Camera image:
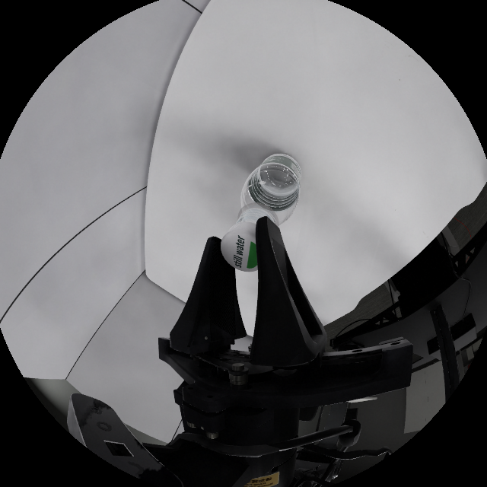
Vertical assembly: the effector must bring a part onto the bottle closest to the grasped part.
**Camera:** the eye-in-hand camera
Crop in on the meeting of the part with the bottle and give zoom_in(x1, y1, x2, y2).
zoom_in(190, 180, 290, 280)
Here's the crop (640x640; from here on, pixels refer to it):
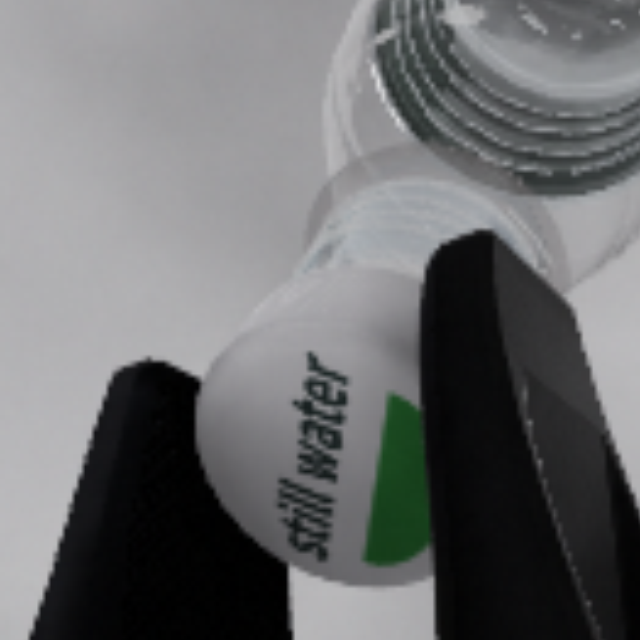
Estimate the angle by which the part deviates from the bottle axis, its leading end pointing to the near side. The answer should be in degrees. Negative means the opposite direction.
-4
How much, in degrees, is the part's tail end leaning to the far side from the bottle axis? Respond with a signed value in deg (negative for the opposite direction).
-4
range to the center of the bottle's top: 12.1 cm
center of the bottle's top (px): (395, 351)
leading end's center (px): (376, 403)
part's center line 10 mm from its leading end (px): (342, 455)
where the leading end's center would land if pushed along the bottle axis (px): (392, 369)
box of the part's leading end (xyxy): [238, 263, 524, 526]
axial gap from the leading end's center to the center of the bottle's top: 6 mm
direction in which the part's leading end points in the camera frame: [0.35, -0.50, 0.79]
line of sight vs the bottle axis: 38°
